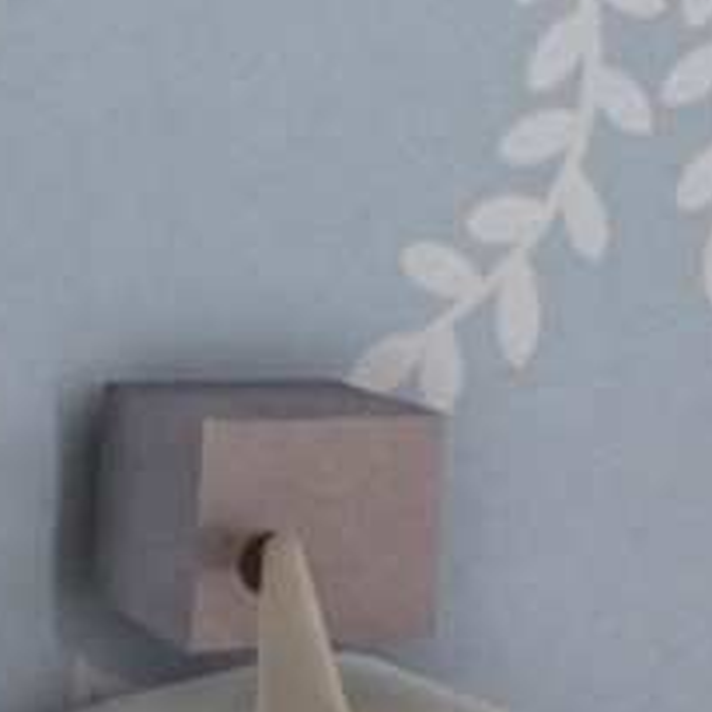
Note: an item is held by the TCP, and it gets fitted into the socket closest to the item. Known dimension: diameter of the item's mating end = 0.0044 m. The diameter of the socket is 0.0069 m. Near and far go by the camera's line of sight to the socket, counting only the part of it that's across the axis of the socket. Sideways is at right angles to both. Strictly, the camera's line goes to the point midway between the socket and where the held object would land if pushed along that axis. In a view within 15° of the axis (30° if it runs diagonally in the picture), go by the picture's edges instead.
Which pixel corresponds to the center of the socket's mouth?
(267, 563)

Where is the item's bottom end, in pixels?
(282, 552)

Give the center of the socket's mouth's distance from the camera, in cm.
26.7 cm

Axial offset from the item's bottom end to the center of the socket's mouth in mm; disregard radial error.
4 mm

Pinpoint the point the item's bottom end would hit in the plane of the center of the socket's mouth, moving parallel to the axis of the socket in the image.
(268, 545)

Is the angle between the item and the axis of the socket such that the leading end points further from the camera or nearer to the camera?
Further

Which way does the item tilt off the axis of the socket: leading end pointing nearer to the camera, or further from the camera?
Further

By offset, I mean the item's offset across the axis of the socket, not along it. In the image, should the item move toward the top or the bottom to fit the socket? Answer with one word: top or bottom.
bottom

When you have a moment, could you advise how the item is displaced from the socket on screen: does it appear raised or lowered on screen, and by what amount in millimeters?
Raised, 2 mm
